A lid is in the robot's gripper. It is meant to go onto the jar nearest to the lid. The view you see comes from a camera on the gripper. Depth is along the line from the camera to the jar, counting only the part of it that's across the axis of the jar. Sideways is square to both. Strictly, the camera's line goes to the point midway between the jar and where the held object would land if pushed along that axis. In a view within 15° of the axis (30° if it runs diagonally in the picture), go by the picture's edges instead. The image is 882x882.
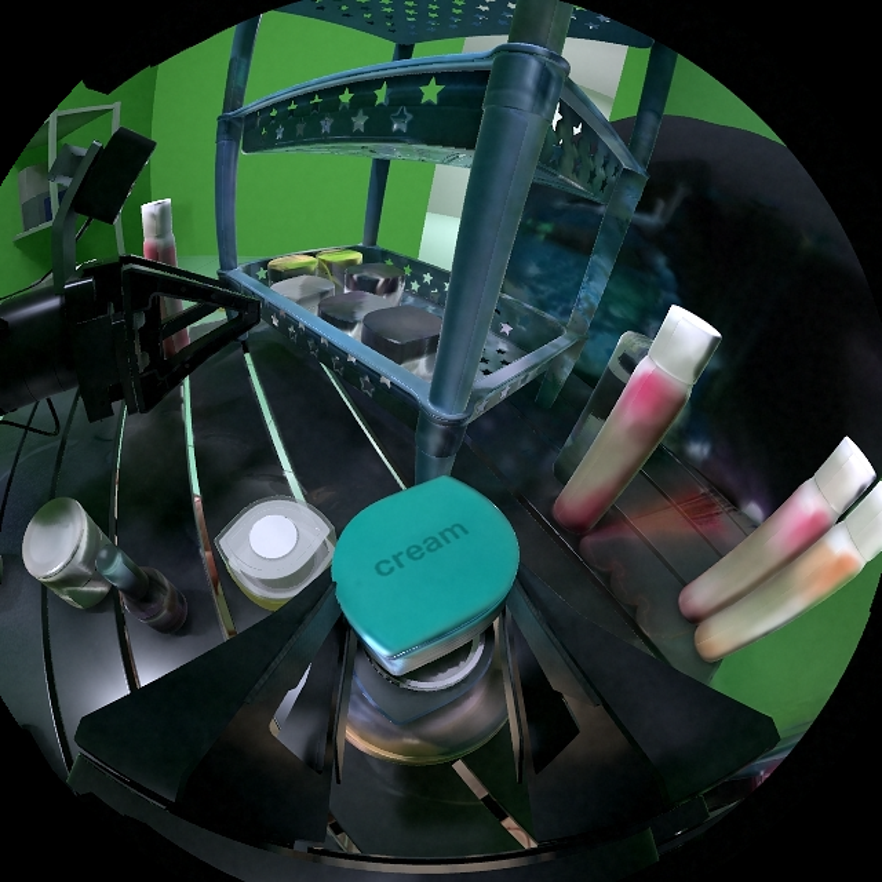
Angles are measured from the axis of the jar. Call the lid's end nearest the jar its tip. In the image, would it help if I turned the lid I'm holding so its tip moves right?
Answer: No

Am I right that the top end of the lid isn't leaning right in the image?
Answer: Yes

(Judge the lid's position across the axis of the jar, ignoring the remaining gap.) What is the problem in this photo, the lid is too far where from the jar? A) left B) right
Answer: A

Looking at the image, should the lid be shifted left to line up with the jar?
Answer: No

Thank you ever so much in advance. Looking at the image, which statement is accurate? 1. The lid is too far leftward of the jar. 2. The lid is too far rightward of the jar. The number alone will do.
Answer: 1

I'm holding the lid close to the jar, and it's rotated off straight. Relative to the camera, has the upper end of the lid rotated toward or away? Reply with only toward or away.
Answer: away

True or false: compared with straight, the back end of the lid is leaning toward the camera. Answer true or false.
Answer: false

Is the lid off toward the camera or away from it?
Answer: away
